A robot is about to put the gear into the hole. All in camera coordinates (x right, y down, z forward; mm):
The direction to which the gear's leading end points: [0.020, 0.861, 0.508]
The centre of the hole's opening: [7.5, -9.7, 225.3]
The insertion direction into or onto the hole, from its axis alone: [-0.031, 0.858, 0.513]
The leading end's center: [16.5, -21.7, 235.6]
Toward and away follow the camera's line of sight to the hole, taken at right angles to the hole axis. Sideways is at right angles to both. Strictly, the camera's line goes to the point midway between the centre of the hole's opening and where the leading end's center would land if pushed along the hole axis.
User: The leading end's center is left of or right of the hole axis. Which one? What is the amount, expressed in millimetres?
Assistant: right, 7.7 mm
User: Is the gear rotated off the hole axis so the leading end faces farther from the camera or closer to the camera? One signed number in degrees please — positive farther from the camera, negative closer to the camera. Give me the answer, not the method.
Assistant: 0
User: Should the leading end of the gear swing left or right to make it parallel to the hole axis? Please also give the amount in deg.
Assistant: left, 3°
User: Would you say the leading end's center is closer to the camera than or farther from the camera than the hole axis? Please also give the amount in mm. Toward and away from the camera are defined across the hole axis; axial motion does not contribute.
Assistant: farther, 15.6 mm
